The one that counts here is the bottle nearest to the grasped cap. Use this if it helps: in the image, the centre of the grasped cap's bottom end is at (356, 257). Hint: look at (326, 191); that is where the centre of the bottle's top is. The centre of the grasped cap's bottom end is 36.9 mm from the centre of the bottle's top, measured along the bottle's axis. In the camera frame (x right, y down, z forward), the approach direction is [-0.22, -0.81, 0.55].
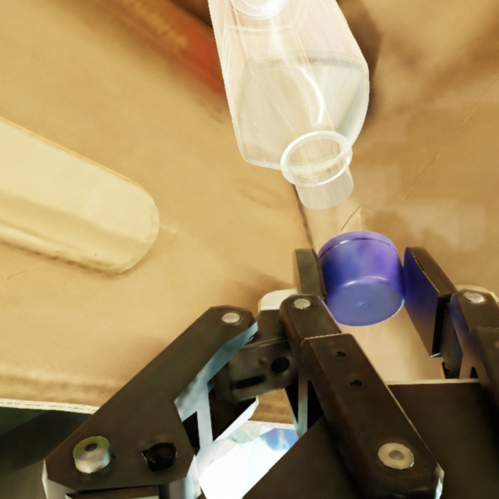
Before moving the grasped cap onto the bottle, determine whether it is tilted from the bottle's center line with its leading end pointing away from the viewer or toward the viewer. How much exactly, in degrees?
9 deg away
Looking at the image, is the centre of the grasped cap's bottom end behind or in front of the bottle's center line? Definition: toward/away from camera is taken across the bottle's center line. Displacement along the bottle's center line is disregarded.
in front
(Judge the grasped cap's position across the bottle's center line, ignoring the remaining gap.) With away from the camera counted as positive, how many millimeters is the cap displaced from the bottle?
-3.4 mm
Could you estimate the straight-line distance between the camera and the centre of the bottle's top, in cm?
20.5 cm
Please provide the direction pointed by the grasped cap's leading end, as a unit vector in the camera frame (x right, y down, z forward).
[-0.06, -0.75, 0.66]
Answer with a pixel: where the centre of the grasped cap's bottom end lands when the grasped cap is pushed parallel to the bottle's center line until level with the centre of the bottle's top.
(331, 184)
